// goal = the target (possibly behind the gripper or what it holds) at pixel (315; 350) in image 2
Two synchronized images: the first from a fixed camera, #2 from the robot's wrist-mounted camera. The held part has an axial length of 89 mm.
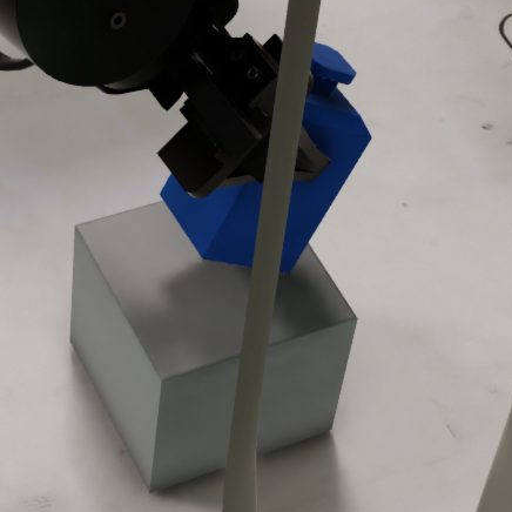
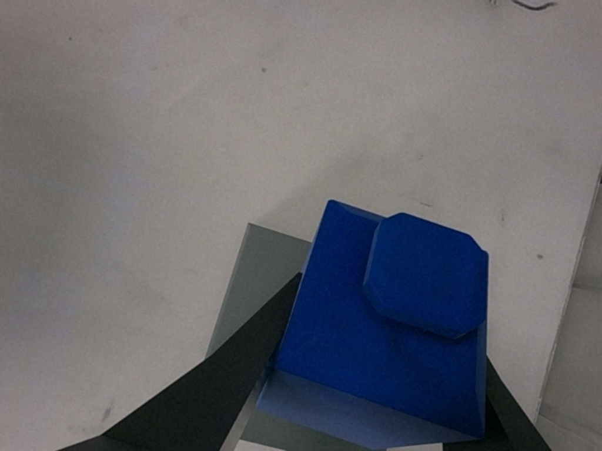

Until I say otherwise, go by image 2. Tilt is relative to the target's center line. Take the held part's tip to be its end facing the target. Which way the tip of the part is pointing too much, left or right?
It points too much to the left.
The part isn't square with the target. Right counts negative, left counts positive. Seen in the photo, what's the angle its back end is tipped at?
-2°
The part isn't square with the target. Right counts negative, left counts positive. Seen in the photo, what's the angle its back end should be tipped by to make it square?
2°
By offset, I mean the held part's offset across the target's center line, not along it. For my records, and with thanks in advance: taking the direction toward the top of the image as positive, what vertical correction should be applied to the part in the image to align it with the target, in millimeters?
-1 mm
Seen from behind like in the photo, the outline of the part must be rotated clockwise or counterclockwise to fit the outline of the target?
counterclockwise
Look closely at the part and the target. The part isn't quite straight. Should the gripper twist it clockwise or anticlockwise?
anticlockwise
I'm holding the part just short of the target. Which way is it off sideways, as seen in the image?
Right.
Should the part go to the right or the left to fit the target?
It should go to the left.
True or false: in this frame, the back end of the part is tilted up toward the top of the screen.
True
